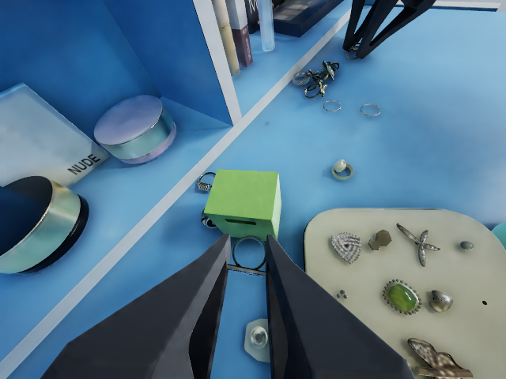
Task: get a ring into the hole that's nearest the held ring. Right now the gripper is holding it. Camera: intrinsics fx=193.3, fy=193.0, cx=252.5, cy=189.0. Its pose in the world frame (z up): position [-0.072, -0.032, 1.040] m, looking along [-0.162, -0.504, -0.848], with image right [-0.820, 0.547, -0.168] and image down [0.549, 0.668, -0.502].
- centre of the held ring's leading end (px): x=252, y=235
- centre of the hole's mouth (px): x=240, y=221
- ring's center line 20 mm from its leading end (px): x=246, y=271
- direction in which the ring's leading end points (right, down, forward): [0.18, -0.86, 0.48]
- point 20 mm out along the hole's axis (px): x=233, y=253
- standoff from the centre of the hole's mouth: 9.1 mm
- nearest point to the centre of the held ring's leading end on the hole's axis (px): x=237, y=235
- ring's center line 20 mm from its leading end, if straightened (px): x=246, y=271
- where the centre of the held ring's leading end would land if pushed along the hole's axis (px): x=255, y=221
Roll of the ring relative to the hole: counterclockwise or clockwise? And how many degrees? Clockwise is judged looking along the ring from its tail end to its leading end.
clockwise, 14°
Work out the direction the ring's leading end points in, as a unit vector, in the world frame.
[-0.70, -0.72, 0.00]
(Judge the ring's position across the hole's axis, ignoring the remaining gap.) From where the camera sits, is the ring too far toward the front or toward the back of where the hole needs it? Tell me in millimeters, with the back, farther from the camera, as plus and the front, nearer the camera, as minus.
-6.4 mm
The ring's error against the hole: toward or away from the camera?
Toward
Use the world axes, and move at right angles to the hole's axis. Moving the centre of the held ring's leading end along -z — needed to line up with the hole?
yes
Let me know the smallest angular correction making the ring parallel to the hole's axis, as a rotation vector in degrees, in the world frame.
[0, 0, 0]
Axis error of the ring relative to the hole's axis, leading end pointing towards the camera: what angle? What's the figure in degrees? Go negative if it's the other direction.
0
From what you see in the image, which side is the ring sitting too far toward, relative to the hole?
The right
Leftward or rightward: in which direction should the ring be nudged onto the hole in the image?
Leftward
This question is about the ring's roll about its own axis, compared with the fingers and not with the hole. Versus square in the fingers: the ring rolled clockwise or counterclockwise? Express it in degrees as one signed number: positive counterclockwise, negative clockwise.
-3
